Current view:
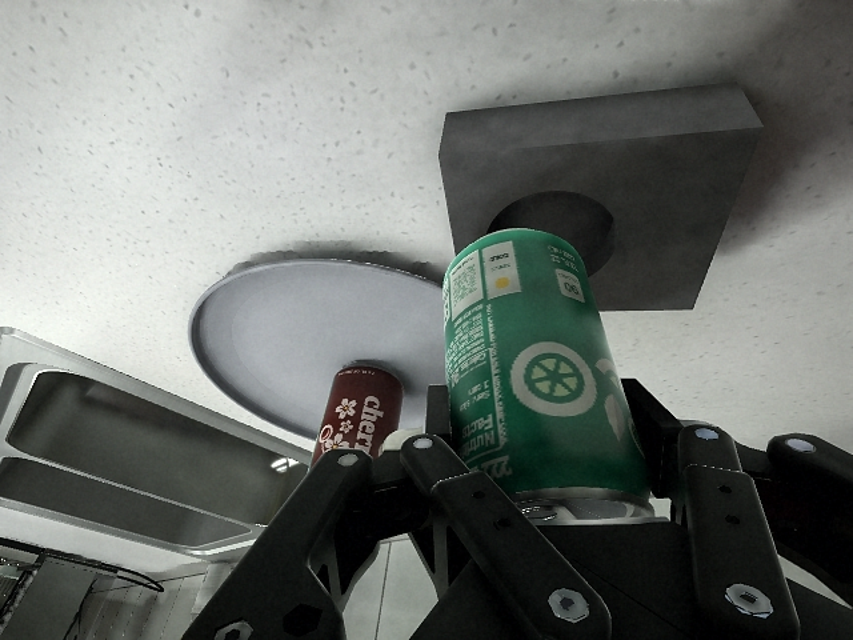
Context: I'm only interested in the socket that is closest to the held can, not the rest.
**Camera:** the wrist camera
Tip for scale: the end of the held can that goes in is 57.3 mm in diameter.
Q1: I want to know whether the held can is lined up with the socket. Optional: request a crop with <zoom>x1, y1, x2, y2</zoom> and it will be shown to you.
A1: <zoom>310, 40, 810, 540</zoom>
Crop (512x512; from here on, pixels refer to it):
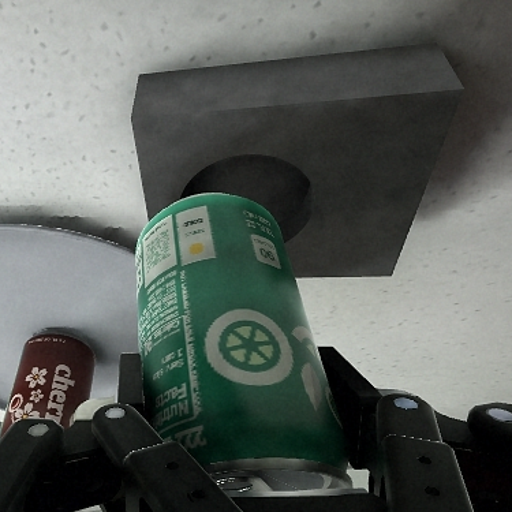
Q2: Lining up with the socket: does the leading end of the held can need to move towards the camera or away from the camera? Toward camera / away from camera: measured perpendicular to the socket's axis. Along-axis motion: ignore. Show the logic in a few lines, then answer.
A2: Leading end at (204, 236), socket at (244, 209)
Gap along the axis ≈ 22.5 mm
Pushed straight in, it lands at (205, 199)
Its miss has a component of 11.7 px towards the camera
Scale that way ≈ 1.71 px/mm
Offset = 11.7 / 1.71 = 6.8 mm
=> Away
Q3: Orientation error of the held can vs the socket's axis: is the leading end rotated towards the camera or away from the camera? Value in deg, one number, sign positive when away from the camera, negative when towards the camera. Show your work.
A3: If it were straight, the held can would be seen about 45° from end-on
It's seen about 45° from end-on
Its rear end leans 45 - 45 = 0°
=> 0
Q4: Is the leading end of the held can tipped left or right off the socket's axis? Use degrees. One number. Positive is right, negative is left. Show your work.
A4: Leading end at (204, 236)
50 mm back along its center line: (221, 337)
If it were straight, that would be at (203, 338)
The difference has a component of 18.4 px right
At about 2.94 px/mm, that's 18.4 / 2.94 = 6.3 mm
Its rear end leans asin(6.3 / 50) = 7° that way, so its leading end points left
=> -7
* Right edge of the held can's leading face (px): (263, 228)
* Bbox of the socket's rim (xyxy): [178, 154, 314, 253]
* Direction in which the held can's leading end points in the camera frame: [0.00, -0.76, 0.65]
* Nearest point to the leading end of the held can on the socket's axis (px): (246, 246)
